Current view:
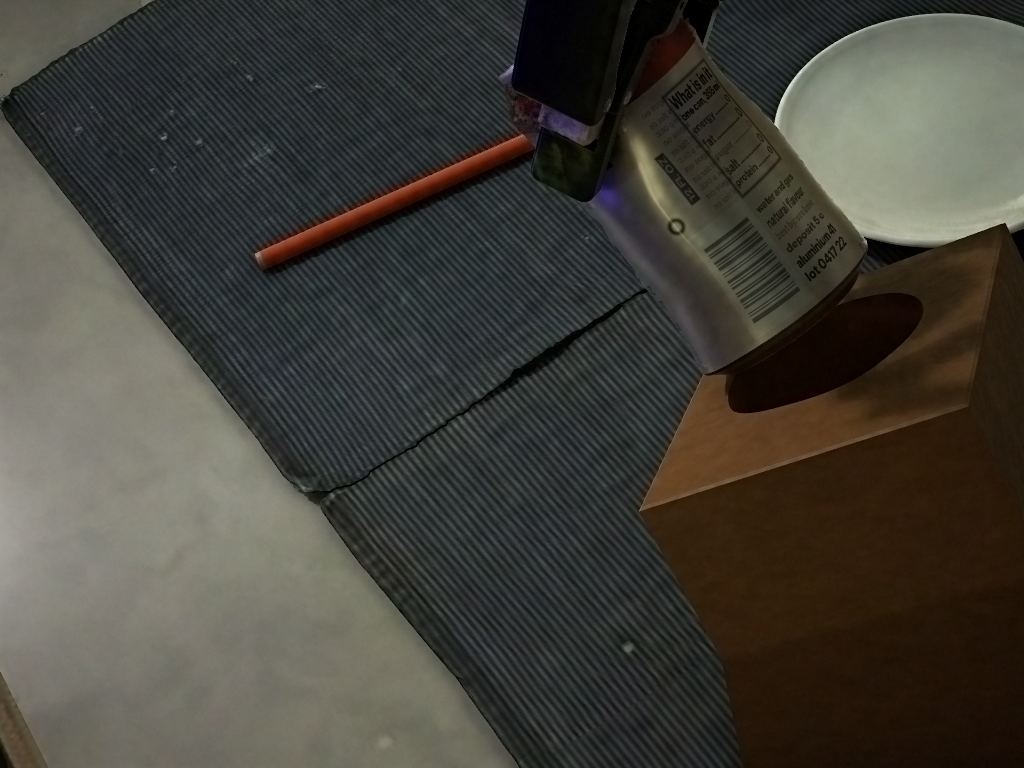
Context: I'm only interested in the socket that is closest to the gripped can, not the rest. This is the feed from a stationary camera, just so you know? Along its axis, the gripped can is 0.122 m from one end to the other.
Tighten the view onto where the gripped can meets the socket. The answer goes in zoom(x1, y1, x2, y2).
zoom(550, 0, 1020, 470)
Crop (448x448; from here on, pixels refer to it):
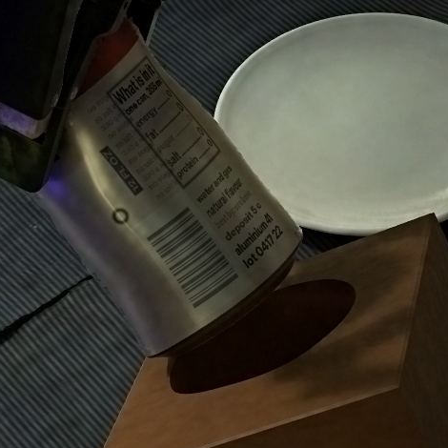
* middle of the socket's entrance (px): [258, 335]
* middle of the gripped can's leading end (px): [231, 307]
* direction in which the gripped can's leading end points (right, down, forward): [0.63, 0.76, 0.15]
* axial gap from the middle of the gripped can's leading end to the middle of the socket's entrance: 9.7 mm
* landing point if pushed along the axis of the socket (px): [243, 331]
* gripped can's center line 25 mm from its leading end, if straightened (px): [199, 245]
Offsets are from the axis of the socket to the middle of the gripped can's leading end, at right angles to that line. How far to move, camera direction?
10.3 mm toward the camera.
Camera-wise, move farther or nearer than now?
Nearer
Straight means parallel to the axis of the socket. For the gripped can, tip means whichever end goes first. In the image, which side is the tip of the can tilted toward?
Right
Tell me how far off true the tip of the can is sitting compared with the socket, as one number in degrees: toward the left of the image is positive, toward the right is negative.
-11°
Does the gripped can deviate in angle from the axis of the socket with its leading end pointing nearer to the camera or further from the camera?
nearer
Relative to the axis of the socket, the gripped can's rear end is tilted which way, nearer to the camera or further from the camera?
further
